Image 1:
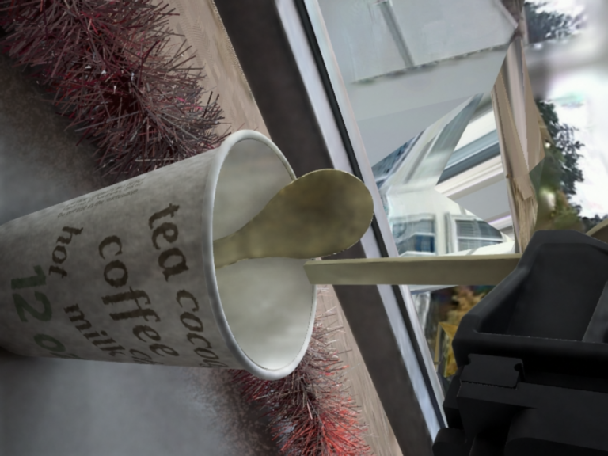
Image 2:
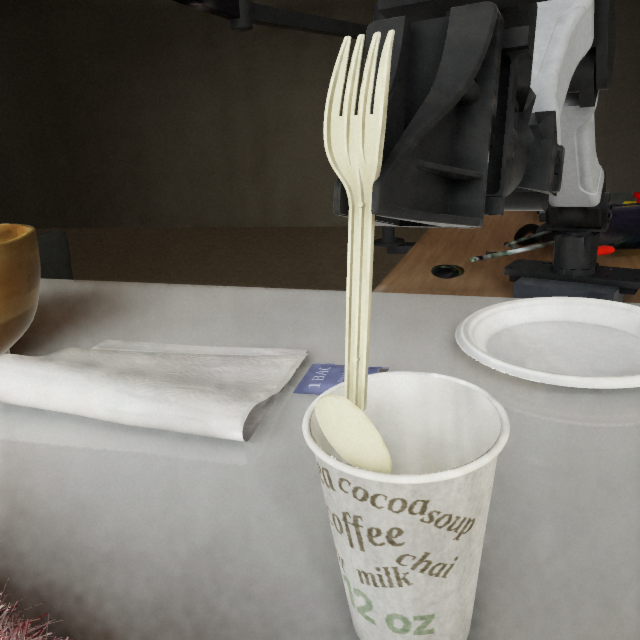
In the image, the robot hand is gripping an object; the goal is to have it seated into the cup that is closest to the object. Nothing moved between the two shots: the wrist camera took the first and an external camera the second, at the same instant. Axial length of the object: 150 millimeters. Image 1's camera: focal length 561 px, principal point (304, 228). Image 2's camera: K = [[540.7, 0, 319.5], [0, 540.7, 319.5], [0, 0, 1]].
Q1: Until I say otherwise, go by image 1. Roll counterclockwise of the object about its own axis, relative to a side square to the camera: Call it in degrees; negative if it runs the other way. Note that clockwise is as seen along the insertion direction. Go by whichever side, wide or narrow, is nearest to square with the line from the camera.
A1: 36
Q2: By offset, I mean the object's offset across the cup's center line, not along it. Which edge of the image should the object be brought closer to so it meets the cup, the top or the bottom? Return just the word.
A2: top
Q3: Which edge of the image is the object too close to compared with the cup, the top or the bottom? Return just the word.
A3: bottom
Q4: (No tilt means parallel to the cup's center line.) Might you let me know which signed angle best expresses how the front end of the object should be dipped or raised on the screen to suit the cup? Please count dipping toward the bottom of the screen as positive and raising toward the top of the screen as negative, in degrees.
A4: +5°
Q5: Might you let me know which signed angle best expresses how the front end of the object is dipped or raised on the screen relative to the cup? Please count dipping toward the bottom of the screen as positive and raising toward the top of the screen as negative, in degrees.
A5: -5°
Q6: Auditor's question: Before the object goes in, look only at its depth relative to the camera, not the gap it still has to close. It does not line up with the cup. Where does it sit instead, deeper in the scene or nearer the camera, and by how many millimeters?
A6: Deeper in the scene, 19.2 mm
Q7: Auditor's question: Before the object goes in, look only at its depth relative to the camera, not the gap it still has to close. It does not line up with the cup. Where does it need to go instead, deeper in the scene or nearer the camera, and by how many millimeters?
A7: Nearer the camera, 19.2 mm
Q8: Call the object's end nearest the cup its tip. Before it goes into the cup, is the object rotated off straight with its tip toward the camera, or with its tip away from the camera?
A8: It's rotated with its tip away from the camera.
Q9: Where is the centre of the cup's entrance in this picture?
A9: (271, 251)
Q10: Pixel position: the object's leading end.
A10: (308, 272)
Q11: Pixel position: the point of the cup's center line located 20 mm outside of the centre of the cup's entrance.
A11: (323, 243)
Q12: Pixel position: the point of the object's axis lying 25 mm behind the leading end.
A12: (367, 271)
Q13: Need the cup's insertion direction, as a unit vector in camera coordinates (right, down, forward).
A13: [-0.92, 0.15, 0.36]
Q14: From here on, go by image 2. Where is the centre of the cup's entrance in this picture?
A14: (404, 415)
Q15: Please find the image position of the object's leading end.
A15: (354, 409)
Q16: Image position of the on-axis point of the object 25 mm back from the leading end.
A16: (356, 352)
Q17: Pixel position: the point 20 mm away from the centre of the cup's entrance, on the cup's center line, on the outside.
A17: (403, 373)
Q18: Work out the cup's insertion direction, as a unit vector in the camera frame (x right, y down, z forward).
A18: [0.08, 0.94, 0.34]
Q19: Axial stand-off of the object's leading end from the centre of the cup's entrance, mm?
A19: 5.5 mm
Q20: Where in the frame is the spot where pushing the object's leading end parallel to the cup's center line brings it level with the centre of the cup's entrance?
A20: (355, 420)
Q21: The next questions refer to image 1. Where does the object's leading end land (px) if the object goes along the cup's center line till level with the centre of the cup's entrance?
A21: (295, 274)
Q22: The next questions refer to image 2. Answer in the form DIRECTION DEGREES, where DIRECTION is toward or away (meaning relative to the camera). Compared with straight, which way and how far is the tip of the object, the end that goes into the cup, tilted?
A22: toward 9
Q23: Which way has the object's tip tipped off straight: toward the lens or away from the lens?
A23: Toward the lens, by 9°.
